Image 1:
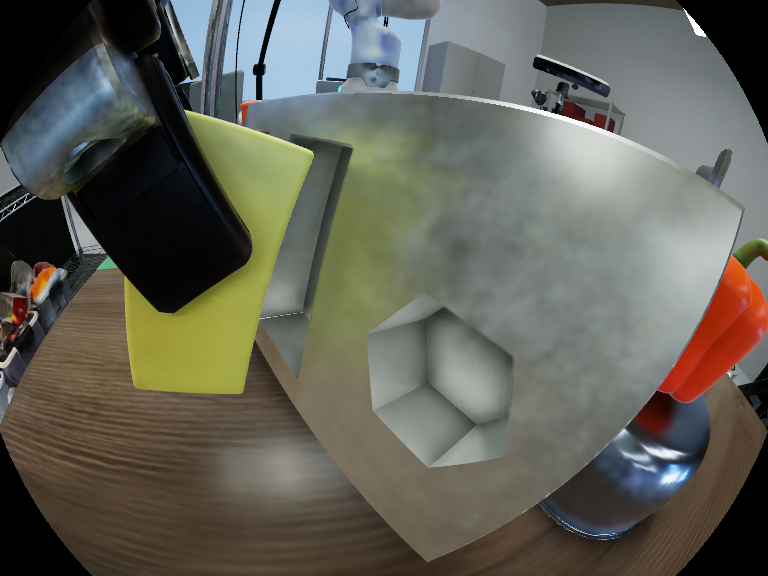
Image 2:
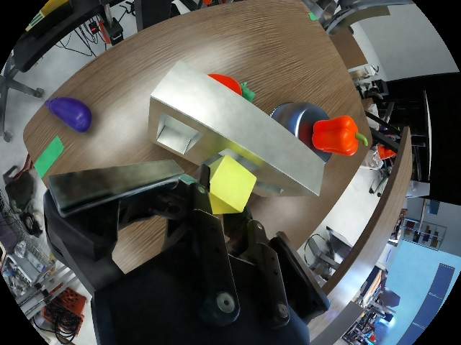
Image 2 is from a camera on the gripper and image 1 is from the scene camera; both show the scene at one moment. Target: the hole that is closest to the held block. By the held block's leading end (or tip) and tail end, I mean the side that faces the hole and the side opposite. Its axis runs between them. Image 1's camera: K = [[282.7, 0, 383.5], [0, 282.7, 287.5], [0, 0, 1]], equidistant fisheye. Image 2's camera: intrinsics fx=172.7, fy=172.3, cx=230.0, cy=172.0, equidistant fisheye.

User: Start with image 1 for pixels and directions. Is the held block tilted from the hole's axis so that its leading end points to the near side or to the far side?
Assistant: Near side

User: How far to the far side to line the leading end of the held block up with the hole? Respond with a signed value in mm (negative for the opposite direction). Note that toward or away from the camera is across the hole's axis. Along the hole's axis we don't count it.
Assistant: -1

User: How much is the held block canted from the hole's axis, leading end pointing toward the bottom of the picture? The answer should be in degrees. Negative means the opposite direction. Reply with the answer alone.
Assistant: 12

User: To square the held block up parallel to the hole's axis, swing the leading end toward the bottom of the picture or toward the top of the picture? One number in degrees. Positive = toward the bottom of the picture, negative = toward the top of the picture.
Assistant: -12

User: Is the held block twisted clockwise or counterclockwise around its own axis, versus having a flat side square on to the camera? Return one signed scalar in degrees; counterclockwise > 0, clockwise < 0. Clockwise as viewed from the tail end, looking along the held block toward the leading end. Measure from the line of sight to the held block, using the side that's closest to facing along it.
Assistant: -24

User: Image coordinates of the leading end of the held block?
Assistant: [256, 266]

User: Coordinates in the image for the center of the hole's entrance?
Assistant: [288, 256]

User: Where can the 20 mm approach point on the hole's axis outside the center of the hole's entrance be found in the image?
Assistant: [212, 259]

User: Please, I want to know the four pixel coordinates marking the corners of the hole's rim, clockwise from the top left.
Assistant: [291, 133], [354, 144], [298, 380], [258, 317]

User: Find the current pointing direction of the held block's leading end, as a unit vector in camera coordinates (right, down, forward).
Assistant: [0.75, 0.12, 0.64]

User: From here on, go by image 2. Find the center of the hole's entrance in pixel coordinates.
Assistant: [227, 165]

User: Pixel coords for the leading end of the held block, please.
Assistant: [222, 175]

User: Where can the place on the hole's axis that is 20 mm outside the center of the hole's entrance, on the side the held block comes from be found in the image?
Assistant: [218, 187]

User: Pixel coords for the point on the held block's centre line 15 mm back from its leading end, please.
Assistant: [214, 189]

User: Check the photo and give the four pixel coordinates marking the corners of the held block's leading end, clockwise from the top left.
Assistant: [196, 173], [226, 152], [257, 177], [219, 189]

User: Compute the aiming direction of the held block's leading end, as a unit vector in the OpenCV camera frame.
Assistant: [0.40, -0.79, 0.47]

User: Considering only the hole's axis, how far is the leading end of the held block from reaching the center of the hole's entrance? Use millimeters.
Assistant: 9 mm

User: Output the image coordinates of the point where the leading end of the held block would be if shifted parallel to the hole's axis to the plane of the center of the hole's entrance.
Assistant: [226, 165]

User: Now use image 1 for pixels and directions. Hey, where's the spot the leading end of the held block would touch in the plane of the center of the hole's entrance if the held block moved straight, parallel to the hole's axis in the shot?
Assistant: [287, 264]

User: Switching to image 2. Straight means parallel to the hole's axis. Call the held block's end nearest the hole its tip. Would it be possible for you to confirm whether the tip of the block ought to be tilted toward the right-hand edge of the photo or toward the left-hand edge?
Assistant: It ought to be tilted toward the left-hand edge.

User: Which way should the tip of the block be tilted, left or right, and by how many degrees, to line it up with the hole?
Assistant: Left, 6 degrees
